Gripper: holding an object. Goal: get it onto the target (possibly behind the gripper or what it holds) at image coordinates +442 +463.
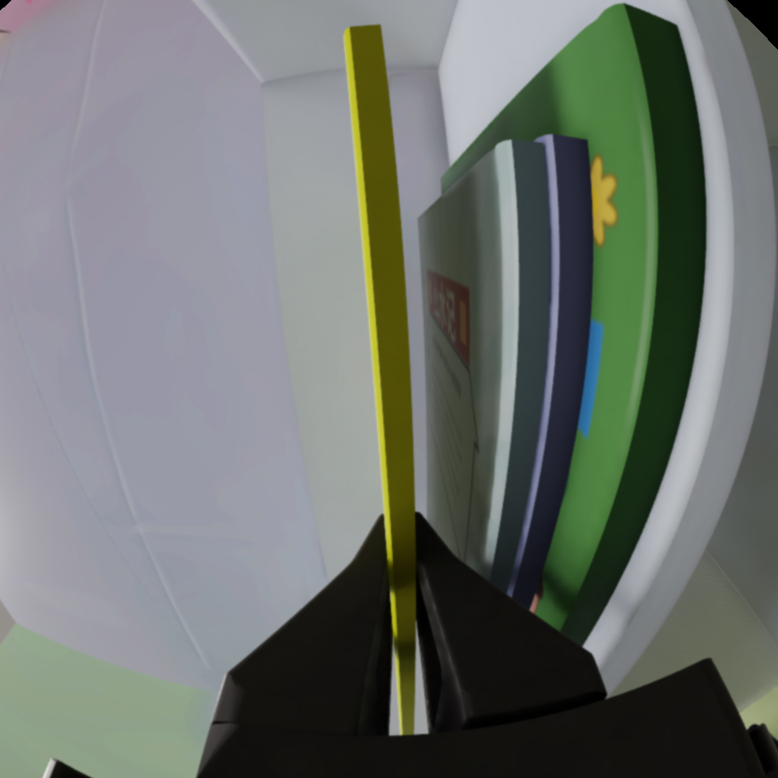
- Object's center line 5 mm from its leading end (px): (389, 442)
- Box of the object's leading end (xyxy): [380, 24, 413, 740]
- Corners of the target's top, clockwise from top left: (495, 136), (446, 731), (426, 526), (416, 217)
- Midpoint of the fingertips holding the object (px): (400, 528)
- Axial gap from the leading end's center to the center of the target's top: 15.3 mm
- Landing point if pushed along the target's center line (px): (438, 439)
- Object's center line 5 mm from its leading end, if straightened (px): (389, 442)
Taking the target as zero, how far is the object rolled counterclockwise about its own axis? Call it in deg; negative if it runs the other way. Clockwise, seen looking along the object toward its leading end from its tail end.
1
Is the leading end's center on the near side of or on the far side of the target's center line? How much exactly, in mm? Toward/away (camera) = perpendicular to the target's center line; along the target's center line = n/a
Can't tell exactly from this view: probably between 1.0 mm to the near side and 13.0 mm to the far side. A closer look or another angle would help.
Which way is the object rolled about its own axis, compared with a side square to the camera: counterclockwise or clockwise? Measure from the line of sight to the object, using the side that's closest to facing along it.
Clockwise
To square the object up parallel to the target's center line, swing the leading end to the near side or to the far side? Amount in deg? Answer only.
1° to the near side
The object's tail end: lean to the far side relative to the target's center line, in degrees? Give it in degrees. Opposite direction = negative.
-1
